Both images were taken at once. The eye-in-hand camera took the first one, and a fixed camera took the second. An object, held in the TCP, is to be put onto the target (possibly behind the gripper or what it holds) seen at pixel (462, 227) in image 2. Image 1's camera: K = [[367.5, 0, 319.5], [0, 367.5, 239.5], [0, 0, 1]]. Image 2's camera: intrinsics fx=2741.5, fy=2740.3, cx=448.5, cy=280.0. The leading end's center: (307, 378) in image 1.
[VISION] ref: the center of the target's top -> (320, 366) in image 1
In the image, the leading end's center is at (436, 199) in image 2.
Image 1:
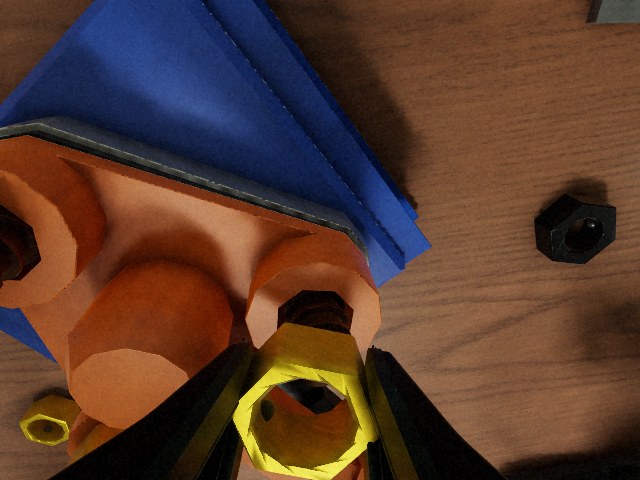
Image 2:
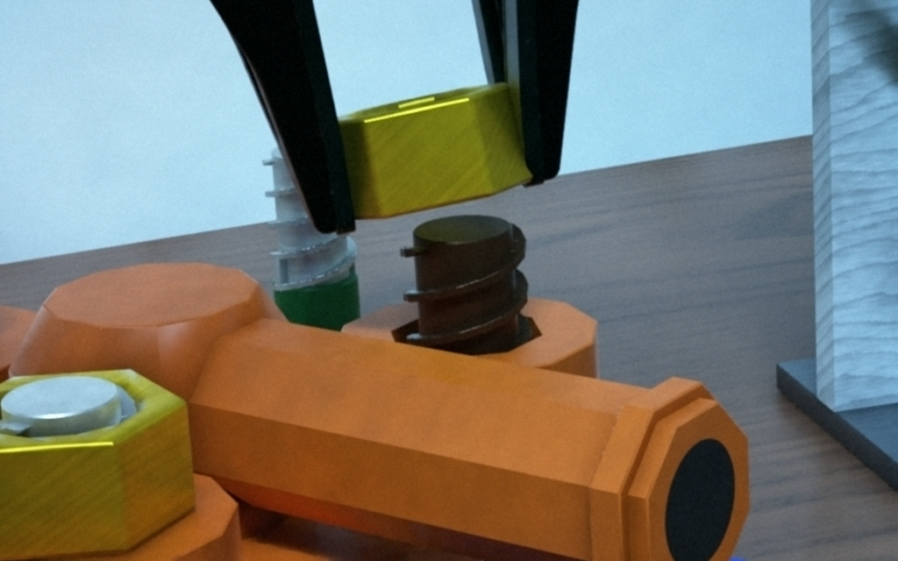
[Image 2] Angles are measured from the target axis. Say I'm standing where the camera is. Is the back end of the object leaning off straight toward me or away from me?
Away
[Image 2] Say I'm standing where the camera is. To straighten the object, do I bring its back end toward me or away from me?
Toward
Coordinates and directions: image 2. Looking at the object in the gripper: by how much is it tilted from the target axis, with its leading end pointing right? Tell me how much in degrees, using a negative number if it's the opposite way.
9
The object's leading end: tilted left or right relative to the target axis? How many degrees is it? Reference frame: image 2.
right, 9°
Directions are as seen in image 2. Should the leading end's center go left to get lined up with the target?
no
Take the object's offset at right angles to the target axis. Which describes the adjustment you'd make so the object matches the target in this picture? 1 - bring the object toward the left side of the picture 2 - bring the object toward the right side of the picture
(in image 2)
2
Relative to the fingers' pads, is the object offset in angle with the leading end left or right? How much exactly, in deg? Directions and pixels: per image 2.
0°
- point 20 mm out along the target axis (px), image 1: (327, 435)
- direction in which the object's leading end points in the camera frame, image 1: [0.02, -0.27, 0.96]
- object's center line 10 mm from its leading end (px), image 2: (423, 138)
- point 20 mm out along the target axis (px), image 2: (455, 106)
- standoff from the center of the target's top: 5 mm
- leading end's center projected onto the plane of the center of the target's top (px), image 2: (438, 228)
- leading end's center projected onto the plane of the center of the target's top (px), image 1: (306, 364)
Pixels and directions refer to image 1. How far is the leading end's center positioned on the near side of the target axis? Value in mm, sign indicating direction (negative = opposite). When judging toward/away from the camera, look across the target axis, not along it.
2
